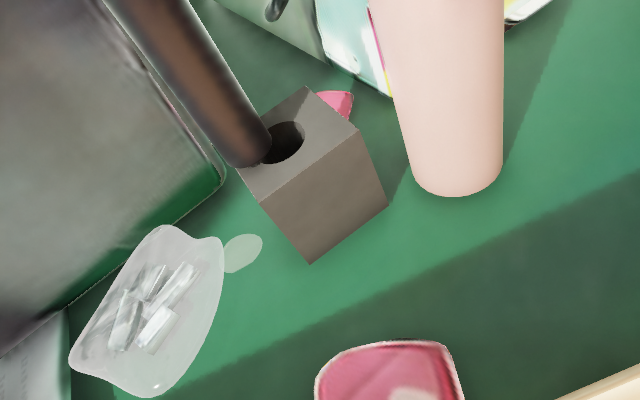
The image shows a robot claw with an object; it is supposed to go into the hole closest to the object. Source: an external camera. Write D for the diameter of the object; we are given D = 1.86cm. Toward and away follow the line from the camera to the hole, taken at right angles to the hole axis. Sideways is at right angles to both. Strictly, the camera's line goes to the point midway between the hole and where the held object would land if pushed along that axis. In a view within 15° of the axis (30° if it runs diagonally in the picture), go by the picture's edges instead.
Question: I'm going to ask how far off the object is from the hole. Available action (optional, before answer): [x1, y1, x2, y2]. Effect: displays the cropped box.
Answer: [70, 0, 380, 310]
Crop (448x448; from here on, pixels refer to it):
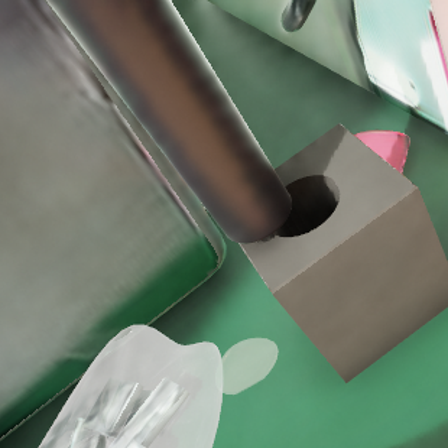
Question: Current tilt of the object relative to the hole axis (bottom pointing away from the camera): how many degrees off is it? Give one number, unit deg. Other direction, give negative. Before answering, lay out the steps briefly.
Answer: Bottom at [260, 218]
50 mm back along its center line: [131, 30]
If it were straight, that would be at [129, 39]
The difference has a component of 7.6 px away from the camera
At about 1.85 px/mm, that's 7.6 / 1.85 = 4.1 mm
Its top leans asin(4.1 / 50) = 5° that way, so its bottom points towards the camera
Final answer: -5
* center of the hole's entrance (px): [301, 205]
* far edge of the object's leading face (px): [250, 201]
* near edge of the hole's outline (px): [318, 227]
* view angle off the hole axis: 52 degrees
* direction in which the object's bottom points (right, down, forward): [0.37, 0.63, 0.69]
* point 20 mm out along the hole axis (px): [263, 144]
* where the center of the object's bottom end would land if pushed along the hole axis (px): [263, 222]
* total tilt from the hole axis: 5 degrees
